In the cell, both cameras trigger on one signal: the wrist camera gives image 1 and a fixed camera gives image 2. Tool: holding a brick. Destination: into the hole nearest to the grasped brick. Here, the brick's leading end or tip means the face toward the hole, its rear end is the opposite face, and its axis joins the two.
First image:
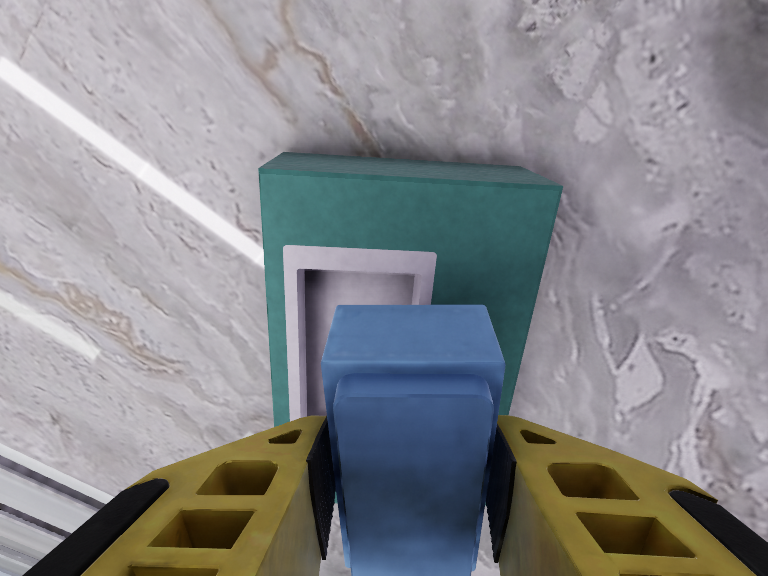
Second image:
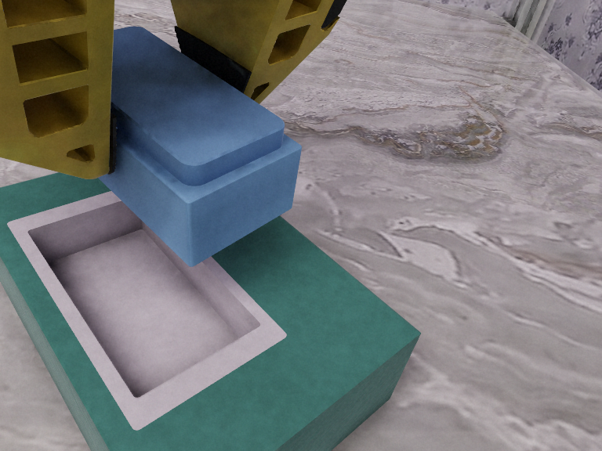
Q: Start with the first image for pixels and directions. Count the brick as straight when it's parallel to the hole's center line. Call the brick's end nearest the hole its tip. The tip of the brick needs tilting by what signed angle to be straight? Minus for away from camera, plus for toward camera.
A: -4°

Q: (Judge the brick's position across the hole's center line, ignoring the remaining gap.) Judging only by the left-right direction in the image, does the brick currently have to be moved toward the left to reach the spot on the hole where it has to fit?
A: Yes

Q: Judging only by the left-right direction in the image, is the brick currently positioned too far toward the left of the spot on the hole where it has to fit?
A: No

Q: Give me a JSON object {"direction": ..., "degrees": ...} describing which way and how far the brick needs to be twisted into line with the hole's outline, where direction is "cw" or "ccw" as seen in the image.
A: {"direction": "cw", "degrees": 5}

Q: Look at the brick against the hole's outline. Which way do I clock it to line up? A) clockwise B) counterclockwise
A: A

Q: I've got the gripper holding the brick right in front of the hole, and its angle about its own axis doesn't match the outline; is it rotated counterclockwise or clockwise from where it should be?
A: It's rotated 5° counterclockwise from where it should be.

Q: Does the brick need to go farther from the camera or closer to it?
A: Farther from the camera, by 5.5 mm.

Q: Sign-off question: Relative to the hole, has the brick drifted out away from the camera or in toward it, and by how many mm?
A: In toward the camera, 5.5 mm

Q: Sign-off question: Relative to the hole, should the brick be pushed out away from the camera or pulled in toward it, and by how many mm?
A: Out away from the camera, 5.5 mm

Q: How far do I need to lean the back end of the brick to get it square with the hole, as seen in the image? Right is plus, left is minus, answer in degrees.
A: 4°

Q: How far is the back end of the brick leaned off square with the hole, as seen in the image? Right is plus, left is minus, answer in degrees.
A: -4°

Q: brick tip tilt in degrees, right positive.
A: 4
